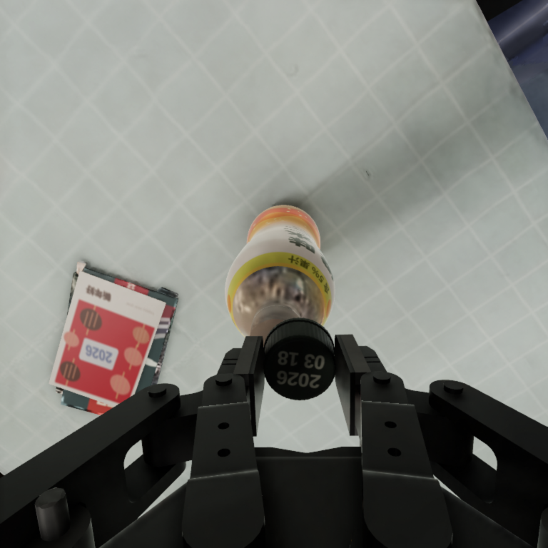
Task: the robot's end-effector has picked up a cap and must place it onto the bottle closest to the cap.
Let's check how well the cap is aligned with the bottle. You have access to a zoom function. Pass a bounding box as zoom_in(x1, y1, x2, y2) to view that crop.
zoom_in(200, 240, 380, 420)
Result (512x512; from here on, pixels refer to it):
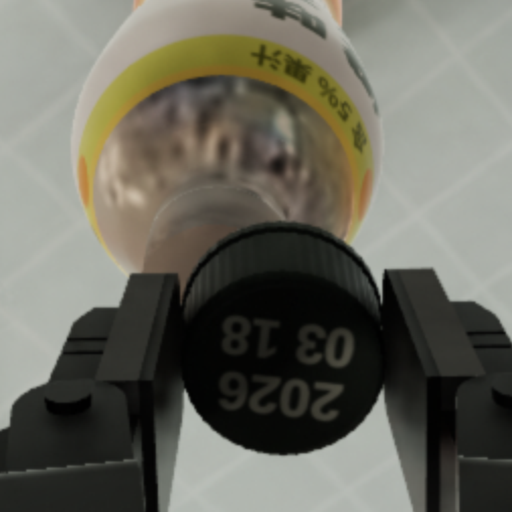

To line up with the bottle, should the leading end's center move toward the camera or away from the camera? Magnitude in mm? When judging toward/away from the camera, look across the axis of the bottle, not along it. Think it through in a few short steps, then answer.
Leading end at (280, 312), bottle at (216, 293)
Gap along the axis ≈ 11.0 mm
Pushed straight on, it lands at (279, 277)
Its miss has a component of 16.8 px toward the camera
Scale that way ≈ 5.44 px/mm
Offset = 16.8 / 5.44 = 3.1 mm
Final answer: 3.1 mm away
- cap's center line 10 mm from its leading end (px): (282, 345)
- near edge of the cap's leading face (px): (282, 219)
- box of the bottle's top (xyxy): [140, 224, 292, 358]
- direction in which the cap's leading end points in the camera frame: [0.04, -0.27, 0.96]
